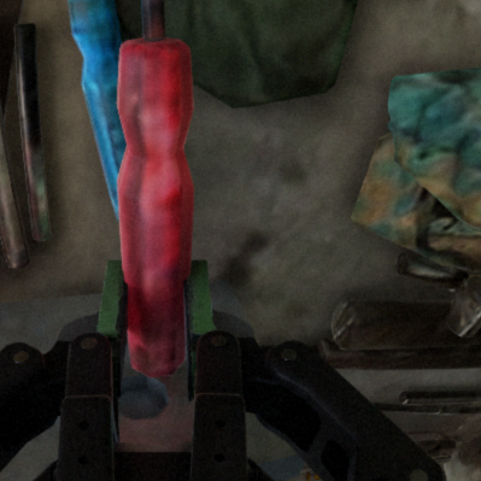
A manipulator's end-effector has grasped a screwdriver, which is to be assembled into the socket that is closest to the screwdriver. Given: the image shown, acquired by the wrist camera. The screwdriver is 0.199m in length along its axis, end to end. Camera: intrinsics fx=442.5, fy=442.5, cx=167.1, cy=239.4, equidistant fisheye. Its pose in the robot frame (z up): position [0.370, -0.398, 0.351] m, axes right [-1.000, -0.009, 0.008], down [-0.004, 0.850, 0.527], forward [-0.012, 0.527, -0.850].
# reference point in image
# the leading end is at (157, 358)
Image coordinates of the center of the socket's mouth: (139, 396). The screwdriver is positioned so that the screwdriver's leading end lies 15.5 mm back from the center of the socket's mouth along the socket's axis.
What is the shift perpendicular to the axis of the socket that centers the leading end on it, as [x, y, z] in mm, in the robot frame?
[7.5, 0.0, 8.1]

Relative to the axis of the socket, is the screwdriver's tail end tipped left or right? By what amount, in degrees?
Left, 1°

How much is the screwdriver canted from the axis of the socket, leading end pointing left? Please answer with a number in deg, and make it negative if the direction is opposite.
-1

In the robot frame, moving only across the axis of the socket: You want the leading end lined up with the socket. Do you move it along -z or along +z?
+z

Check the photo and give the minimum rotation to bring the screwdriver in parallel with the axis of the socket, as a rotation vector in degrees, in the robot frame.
[3, 0, -1]

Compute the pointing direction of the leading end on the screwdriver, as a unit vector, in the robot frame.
[-0.01, 1.00, -0.05]

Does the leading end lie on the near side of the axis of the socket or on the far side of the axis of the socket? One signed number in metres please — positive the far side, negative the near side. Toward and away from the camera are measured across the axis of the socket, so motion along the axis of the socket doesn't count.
0.008

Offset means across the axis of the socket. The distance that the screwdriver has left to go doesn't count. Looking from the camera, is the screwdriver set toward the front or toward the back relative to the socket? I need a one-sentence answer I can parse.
It is set toward the back.

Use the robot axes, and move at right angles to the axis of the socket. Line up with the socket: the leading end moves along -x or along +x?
+x

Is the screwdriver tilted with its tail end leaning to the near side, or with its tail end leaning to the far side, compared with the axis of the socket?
Near side

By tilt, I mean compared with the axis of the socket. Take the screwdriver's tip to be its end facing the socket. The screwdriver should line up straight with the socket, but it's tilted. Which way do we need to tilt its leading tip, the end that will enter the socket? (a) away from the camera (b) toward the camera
b

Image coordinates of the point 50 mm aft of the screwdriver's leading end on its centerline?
(154, 264)

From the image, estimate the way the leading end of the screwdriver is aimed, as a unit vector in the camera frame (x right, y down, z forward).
[0.00, 0.82, 0.57]

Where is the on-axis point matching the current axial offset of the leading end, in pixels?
(138, 373)

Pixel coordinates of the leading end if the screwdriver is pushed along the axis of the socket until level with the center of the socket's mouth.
(157, 382)
